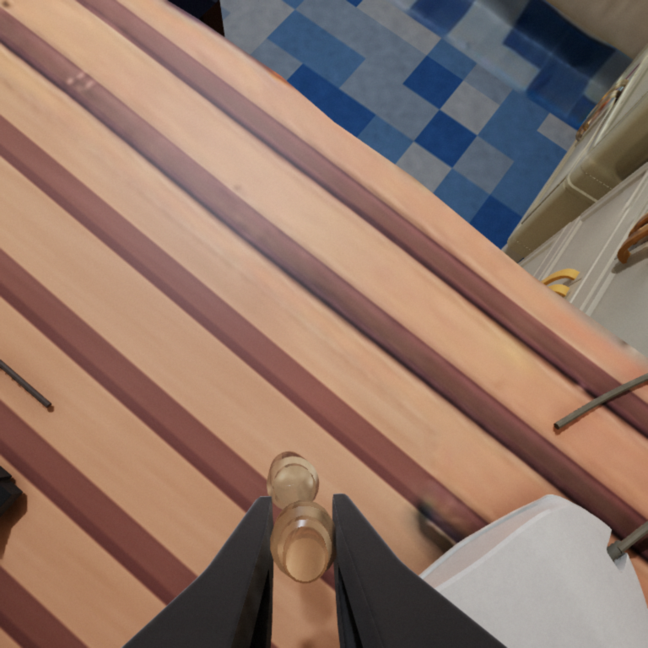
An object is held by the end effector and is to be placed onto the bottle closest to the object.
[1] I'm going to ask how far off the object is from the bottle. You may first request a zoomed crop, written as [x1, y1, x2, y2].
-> [220, 440, 420, 640]
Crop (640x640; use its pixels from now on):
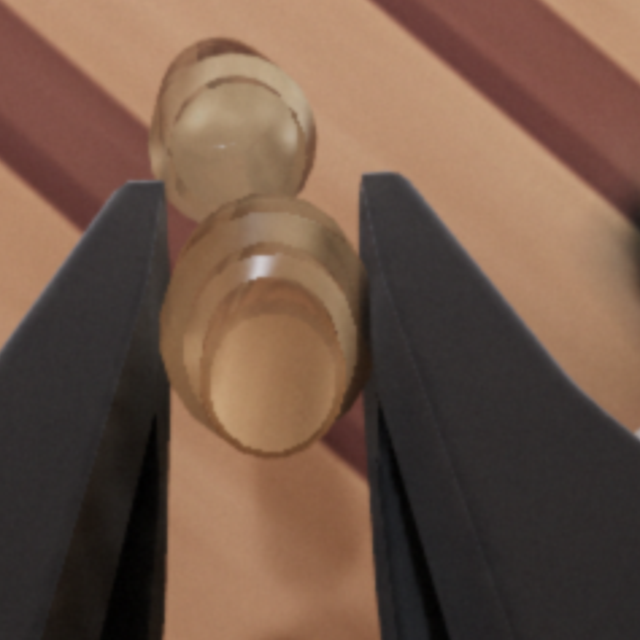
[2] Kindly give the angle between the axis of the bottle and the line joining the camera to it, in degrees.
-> 6
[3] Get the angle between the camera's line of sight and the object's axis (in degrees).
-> 8
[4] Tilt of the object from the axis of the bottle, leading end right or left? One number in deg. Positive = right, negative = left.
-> 2
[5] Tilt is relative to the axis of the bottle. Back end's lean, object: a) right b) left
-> b
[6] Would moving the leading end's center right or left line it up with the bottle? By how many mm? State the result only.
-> 2.1 mm left
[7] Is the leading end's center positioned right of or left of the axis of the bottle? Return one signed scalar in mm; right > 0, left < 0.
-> 2.1
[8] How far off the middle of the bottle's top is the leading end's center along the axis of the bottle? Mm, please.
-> Can't tell exactly when looking along the axis: roughly 0 to 7 mm. A side view would help.
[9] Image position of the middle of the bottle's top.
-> (237, 153)
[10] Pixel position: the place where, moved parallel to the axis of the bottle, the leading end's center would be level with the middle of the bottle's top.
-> (264, 283)
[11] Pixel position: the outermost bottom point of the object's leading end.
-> (266, 402)
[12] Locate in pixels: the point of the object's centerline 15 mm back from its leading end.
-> (269, 333)
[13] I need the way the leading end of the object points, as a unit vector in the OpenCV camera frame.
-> [-0.05, 0.26, 0.96]
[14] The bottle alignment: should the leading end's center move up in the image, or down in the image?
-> Up
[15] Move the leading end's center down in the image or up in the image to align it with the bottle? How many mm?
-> 9.3 mm up
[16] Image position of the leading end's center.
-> (267, 295)
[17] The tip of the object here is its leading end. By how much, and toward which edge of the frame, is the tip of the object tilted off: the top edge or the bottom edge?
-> 2° toward the bottom edge
